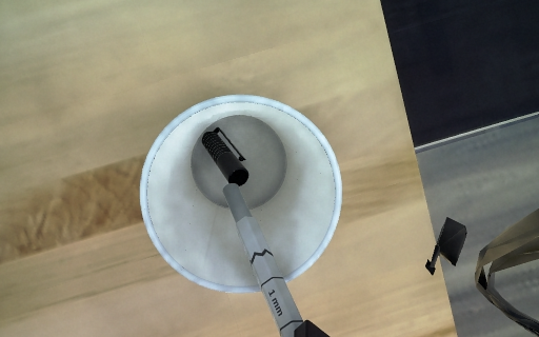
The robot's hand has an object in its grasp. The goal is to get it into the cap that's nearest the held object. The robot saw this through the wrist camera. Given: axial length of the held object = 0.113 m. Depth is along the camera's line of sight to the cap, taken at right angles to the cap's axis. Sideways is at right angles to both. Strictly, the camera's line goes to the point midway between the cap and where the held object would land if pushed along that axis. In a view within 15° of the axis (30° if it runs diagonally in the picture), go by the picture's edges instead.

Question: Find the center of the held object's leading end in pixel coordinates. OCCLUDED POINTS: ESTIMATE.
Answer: [230, 189]
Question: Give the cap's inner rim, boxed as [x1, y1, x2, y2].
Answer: [230, 169, 247, 185]
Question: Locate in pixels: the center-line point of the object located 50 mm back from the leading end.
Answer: [261, 259]
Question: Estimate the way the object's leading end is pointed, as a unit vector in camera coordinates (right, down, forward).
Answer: [-0.34, -0.61, 0.72]
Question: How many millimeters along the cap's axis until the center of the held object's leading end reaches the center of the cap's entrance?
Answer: 5.5 mm
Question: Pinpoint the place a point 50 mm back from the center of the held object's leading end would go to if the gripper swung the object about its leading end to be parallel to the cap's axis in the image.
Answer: [272, 249]
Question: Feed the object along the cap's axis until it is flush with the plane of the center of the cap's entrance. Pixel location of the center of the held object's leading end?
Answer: [226, 184]
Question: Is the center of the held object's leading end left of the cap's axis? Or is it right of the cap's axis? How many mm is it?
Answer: Left, 7.3 mm
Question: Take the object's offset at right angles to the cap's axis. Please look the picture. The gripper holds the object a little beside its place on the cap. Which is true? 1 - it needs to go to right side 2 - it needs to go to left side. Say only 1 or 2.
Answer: 1
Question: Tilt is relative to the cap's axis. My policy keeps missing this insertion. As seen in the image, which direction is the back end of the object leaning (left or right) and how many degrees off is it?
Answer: Left, 8 degrees
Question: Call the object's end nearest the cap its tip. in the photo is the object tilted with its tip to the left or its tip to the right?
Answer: right
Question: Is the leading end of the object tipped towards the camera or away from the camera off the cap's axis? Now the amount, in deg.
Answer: Towards, 3 deg
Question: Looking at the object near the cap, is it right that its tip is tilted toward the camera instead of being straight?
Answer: Yes
